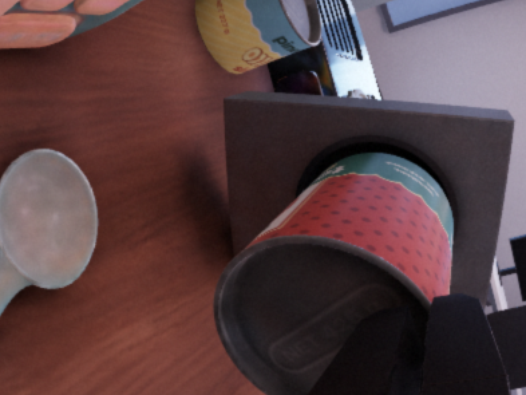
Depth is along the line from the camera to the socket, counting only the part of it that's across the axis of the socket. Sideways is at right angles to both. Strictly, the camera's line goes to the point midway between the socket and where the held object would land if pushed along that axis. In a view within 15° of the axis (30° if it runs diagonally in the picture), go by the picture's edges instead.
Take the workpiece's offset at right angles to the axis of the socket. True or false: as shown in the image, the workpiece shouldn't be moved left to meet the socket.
False

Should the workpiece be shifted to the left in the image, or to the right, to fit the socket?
It should be shifted to the left.

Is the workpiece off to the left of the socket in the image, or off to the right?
It's off to the right.
